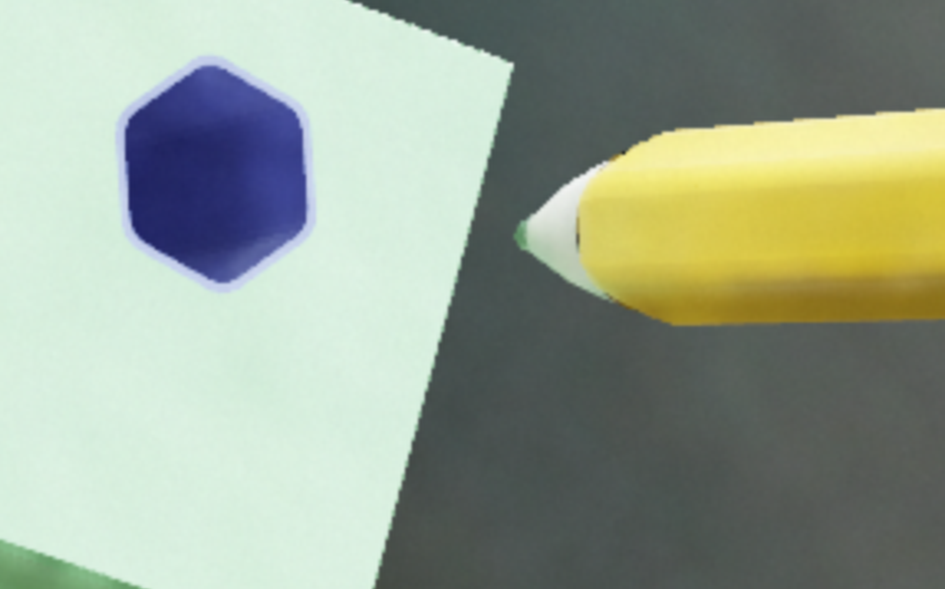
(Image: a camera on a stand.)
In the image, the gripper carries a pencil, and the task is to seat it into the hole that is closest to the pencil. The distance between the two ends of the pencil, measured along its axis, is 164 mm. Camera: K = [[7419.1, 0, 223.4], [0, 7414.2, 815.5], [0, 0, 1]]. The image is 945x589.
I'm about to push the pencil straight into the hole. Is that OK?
Not yet. Swing the pencil's tail end 3° toward the top of the picture and 5° further from the camera, pivoting on its leading end. Move the pencil 5.2 mm toward the top of the picture and 1.8 mm further from the camera. Then slide it straight in.
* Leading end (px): [521, 236]
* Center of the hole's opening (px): [216, 174]
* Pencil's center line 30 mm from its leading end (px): [829, 221]
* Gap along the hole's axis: 31.7 mm
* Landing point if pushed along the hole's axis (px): [203, 295]
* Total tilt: 6°
